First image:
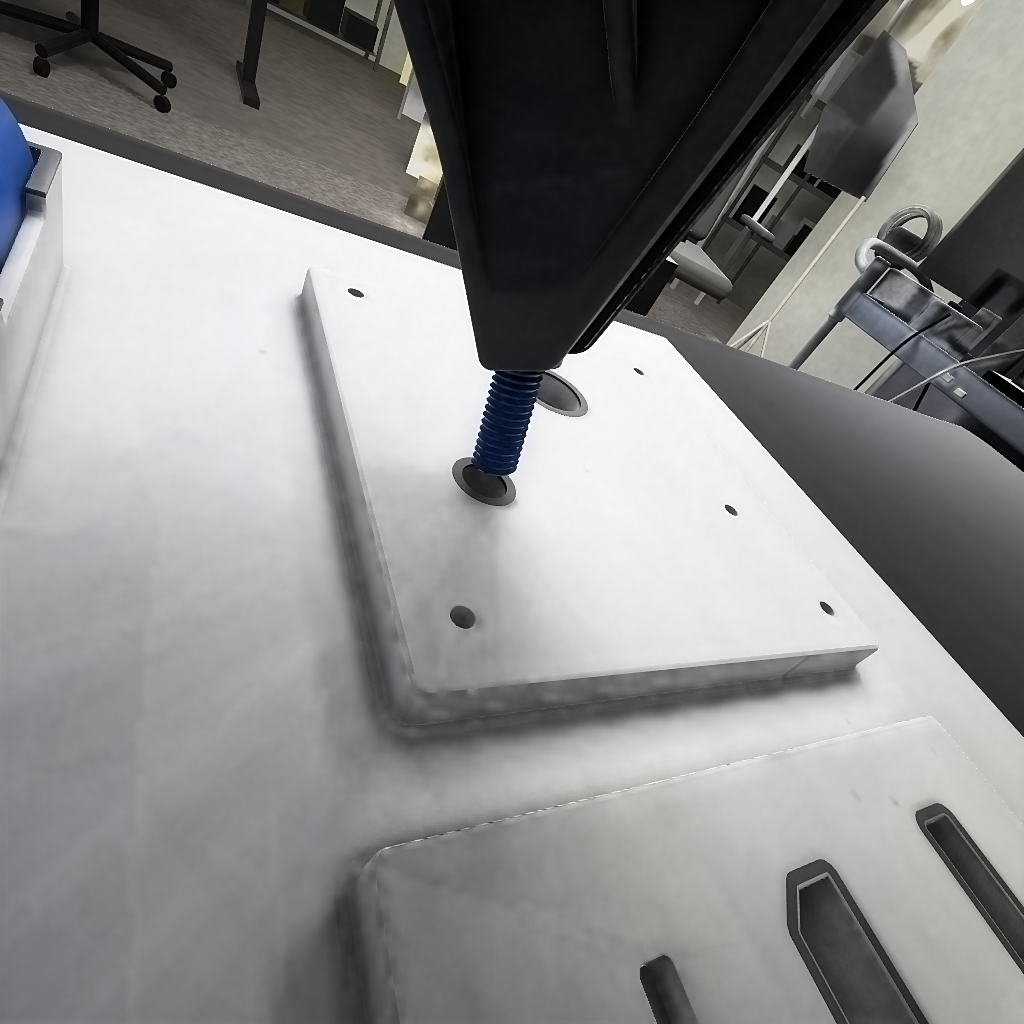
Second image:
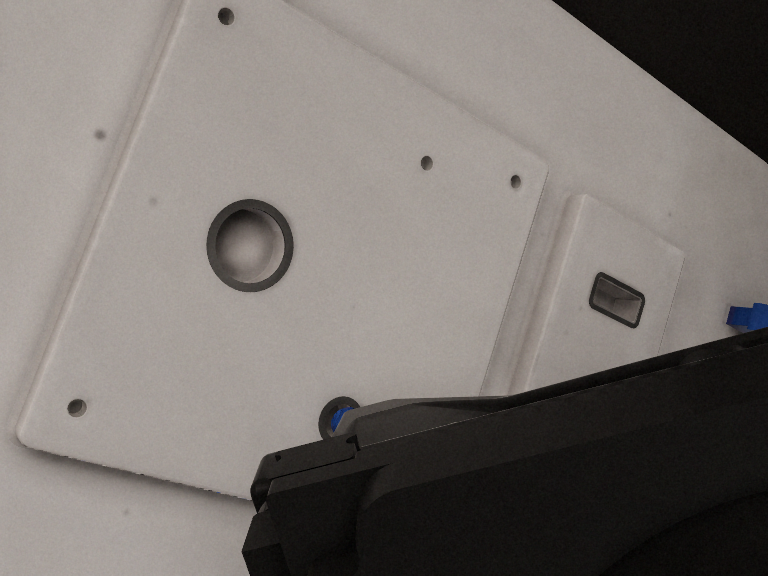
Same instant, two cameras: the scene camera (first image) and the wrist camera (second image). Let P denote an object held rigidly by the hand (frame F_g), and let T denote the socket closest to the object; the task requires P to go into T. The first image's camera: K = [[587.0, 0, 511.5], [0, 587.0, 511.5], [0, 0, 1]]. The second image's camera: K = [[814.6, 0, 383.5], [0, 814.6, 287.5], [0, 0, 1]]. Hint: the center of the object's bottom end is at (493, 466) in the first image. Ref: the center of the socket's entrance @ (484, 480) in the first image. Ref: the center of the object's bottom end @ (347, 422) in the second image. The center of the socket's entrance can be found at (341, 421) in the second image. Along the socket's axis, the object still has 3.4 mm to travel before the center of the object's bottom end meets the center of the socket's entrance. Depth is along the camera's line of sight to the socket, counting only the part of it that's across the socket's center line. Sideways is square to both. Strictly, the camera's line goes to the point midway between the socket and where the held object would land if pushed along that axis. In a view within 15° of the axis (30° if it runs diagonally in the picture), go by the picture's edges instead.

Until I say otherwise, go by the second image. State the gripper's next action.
Tilt the object's rear end 7 degrees toward the top of the picture and 13 degrees away from the viewer, pivoting on its leading end. Then guide it straight in.
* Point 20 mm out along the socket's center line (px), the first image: (535, 390)
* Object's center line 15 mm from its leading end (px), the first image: (514, 386)
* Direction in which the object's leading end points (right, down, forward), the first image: [-0.25, 0.84, 0.48]
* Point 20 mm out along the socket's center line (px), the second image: (383, 438)
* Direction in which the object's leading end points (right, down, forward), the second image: [-0.29, -0.07, 0.95]
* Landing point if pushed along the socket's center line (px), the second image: (340, 420)
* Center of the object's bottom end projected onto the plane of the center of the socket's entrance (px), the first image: (485, 479)

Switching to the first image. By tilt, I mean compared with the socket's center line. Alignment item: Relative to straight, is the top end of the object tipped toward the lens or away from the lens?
The top end is tipped 7° away from the lens.

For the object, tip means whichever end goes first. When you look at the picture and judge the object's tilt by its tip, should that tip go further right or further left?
The tip should go further left.

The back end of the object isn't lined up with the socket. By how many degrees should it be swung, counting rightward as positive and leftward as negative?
+13°
